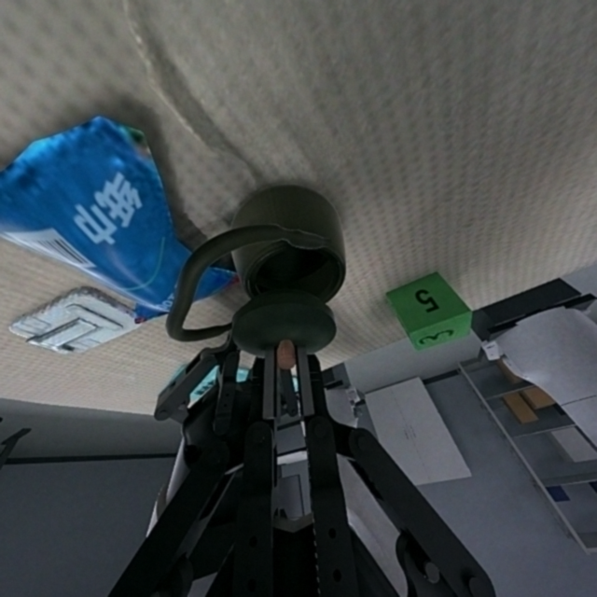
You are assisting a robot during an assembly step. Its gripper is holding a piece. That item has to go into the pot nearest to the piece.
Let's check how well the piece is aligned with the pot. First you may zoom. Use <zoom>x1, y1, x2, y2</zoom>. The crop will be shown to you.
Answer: <zoom>180, 190, 400, 410</zoom>
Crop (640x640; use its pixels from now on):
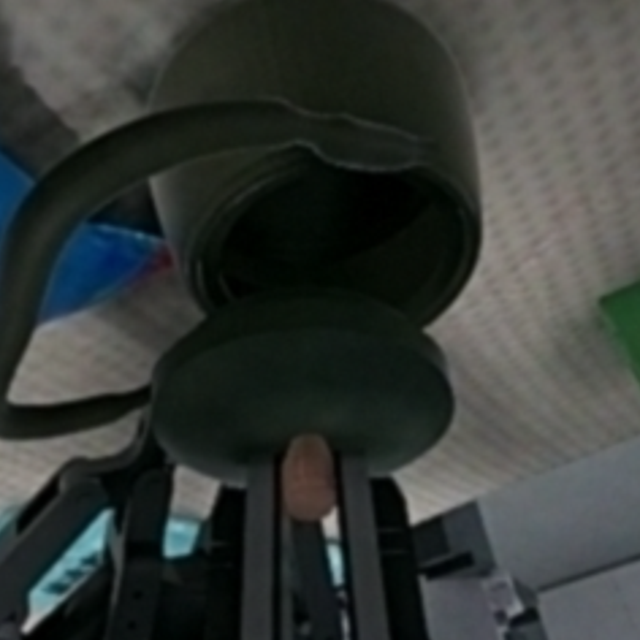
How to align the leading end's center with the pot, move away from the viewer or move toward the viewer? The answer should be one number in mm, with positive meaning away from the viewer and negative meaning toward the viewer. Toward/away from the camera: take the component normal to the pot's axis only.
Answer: -4.3
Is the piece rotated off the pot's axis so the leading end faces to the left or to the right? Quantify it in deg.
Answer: 5 deg right
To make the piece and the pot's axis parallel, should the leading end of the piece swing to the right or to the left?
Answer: left
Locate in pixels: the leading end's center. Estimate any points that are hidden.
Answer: x=303, y=369
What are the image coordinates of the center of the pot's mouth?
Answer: x=337, y=276
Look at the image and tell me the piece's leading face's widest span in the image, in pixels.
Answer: 242
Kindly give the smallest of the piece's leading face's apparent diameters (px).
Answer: 145
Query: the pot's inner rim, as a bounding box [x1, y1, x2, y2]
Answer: [197, 161, 469, 359]
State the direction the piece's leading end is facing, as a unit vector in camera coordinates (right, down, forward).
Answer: [-0.08, -0.75, 0.66]
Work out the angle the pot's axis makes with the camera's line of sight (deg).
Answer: 46
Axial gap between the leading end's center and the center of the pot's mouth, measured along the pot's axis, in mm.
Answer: 23.6 mm
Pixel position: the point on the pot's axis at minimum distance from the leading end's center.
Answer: x=353, y=349
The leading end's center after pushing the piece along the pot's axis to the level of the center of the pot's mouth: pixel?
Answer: x=293, y=295
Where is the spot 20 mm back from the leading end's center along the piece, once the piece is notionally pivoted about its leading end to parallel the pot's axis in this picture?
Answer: x=314, y=445
